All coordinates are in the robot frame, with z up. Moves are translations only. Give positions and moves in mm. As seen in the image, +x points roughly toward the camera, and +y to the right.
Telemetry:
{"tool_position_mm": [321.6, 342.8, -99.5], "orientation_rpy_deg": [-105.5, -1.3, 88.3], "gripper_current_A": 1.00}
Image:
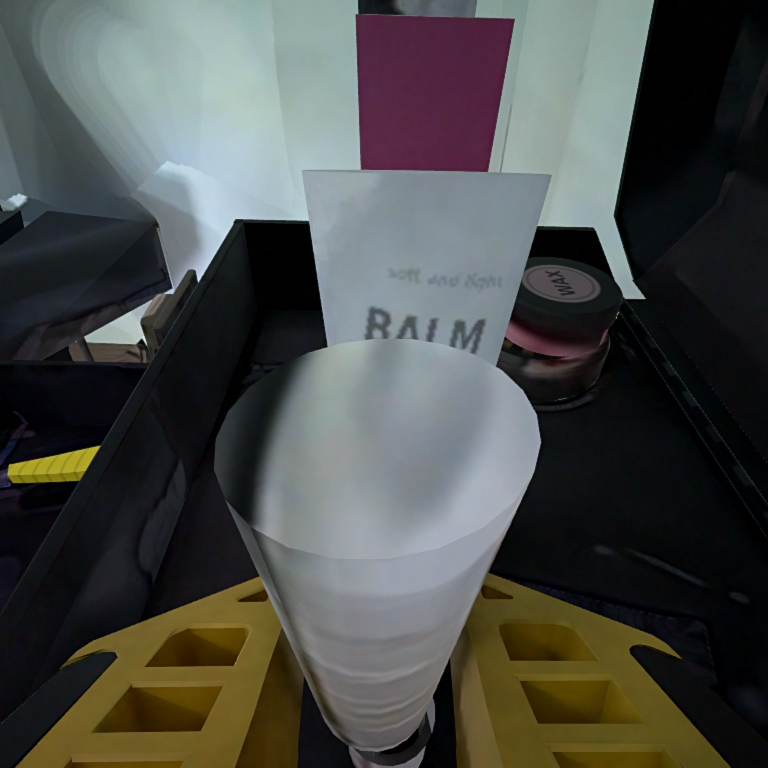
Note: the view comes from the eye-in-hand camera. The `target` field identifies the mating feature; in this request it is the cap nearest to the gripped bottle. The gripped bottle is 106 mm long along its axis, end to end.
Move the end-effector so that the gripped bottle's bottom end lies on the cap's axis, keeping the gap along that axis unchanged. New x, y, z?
[320.0, 346.8, -99.5]

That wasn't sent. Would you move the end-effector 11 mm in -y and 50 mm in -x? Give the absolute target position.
[271.6, 331.8, -99.5]
